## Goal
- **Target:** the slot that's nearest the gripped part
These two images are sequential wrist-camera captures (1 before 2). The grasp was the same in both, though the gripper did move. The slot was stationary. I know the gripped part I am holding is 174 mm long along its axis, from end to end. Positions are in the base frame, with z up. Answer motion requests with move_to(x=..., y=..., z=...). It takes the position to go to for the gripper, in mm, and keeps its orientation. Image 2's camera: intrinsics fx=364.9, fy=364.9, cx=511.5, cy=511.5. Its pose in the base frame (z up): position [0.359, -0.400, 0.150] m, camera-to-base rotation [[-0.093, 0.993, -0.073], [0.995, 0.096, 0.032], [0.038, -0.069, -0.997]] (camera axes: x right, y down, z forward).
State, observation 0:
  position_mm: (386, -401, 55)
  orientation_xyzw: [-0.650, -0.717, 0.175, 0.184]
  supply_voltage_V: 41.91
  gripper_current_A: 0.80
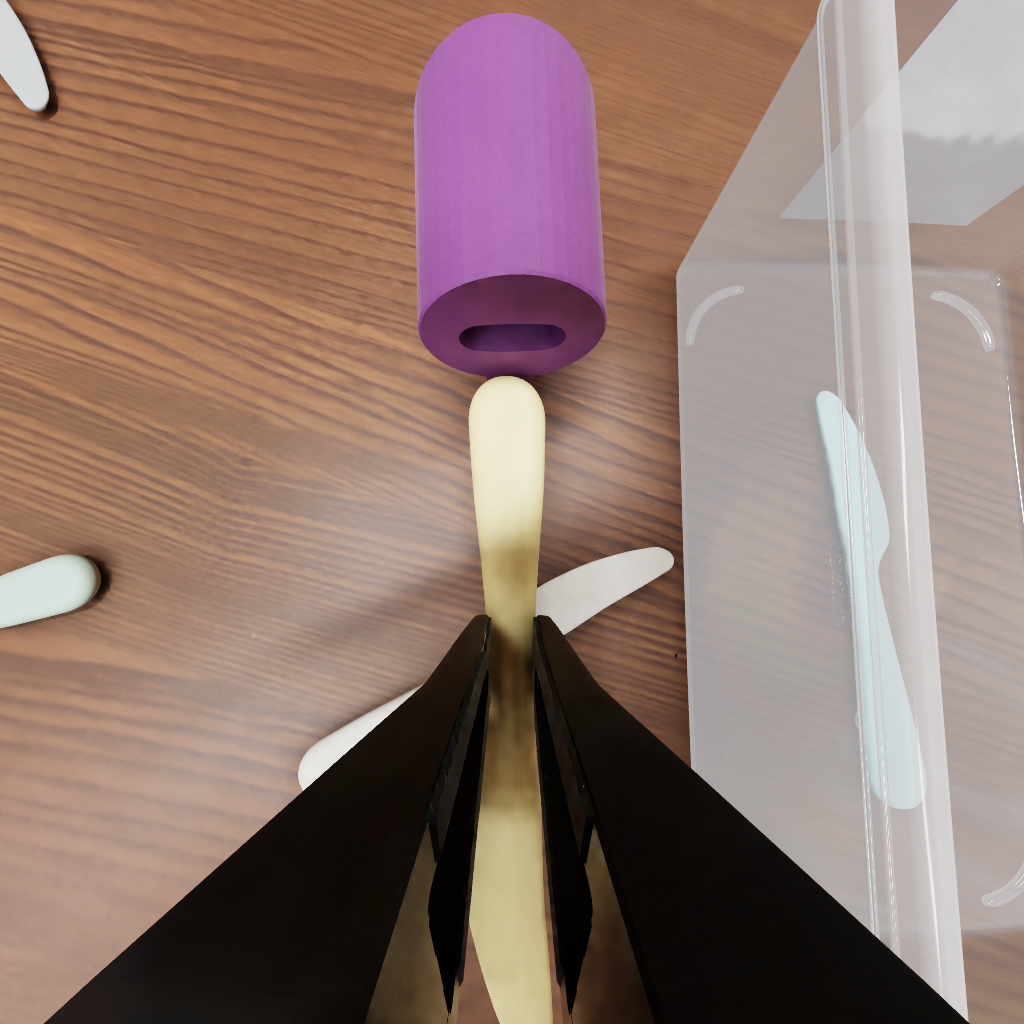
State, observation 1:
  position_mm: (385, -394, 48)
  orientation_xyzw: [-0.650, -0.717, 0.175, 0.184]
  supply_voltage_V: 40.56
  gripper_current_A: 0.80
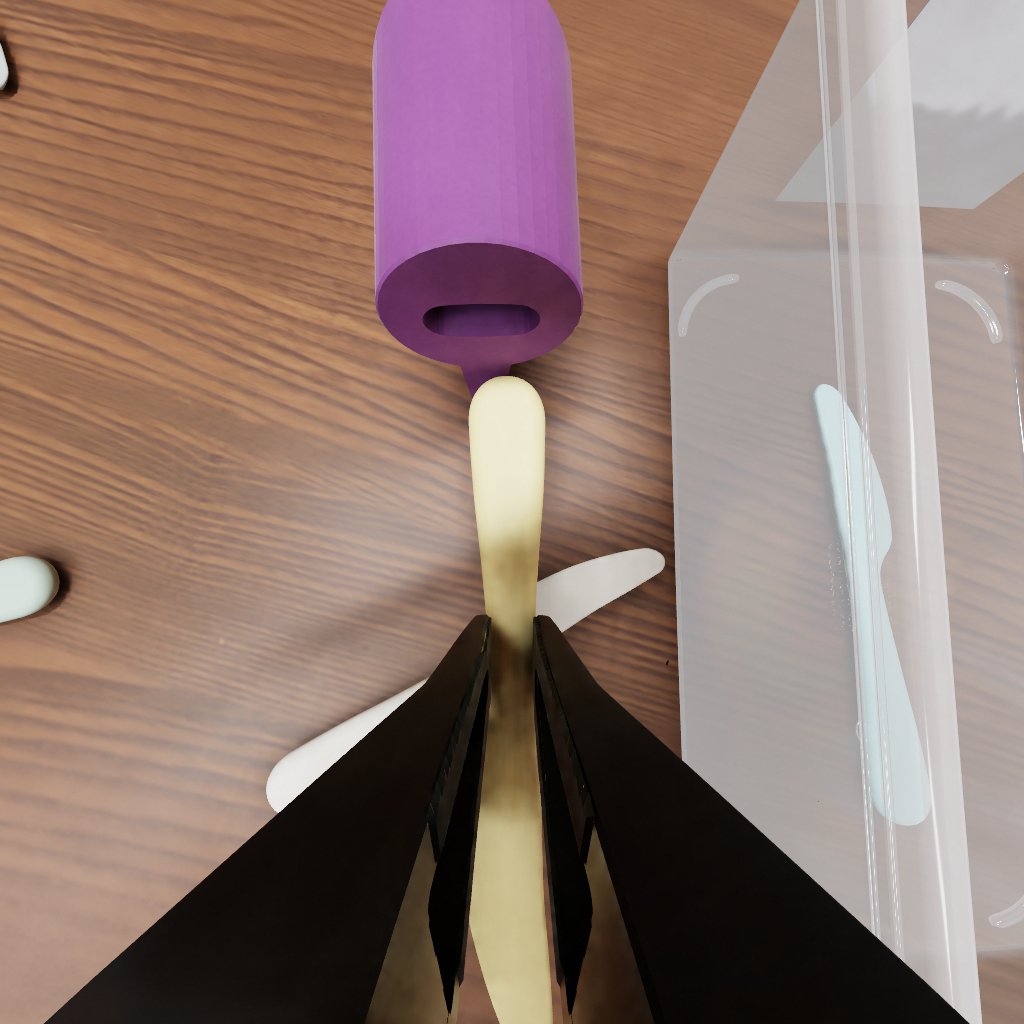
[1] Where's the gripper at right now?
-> (385, -394, 48)
